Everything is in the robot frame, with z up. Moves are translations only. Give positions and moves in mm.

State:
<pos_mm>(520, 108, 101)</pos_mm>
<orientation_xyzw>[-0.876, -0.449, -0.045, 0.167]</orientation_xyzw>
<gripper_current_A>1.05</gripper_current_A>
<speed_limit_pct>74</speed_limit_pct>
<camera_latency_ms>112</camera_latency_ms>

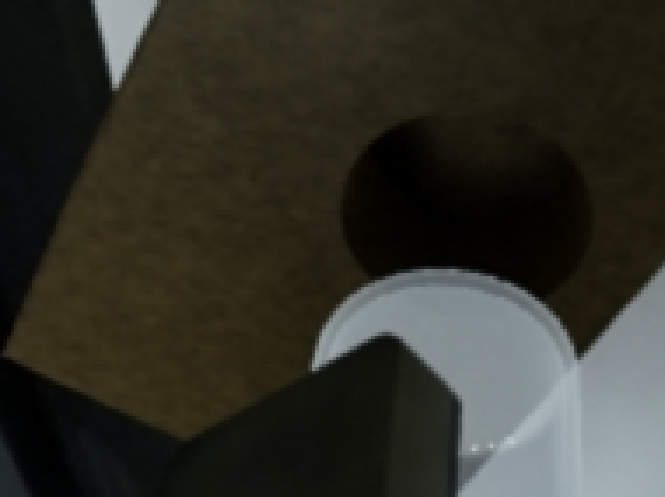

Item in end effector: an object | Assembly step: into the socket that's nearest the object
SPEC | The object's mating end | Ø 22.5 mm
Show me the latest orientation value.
[-0.876, -0.449, -0.045, 0.167]

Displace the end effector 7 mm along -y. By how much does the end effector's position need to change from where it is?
(0, -7, 0)
